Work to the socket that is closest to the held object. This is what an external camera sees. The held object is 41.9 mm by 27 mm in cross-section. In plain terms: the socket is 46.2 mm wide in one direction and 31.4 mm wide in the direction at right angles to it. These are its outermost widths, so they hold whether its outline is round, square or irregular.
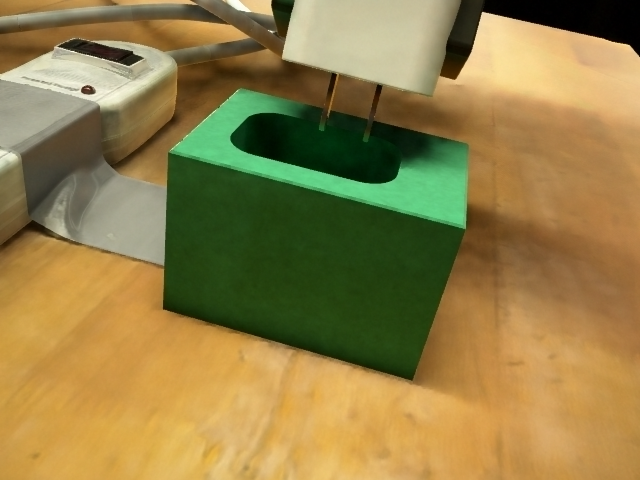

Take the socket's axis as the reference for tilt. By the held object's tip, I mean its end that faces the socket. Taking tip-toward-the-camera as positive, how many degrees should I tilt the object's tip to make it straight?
-16 degrees
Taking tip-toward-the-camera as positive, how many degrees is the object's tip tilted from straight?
16 degrees
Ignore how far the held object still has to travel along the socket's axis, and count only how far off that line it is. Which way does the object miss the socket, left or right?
right
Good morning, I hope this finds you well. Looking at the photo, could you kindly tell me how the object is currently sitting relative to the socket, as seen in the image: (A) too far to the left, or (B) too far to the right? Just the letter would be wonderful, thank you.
B
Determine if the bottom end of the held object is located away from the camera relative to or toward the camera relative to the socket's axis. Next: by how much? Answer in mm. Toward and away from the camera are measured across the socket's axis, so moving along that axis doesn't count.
away, 6 mm
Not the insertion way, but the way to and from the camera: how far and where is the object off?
6 mm too far from the camera
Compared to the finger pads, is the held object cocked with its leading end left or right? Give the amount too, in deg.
0°
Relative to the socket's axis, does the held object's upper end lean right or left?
right
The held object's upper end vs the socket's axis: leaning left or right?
right
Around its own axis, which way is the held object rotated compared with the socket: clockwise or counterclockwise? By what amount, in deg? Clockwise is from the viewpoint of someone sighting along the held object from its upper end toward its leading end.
counterclockwise, 3°
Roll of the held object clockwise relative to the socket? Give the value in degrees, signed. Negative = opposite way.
-3
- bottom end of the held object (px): (343, 135)
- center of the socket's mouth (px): (318, 145)
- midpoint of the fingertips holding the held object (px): (364, 51)
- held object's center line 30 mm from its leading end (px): (371, 27)
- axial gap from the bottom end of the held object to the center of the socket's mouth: 2 mm
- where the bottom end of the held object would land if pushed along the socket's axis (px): (342, 141)
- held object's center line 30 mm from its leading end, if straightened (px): (365, 28)
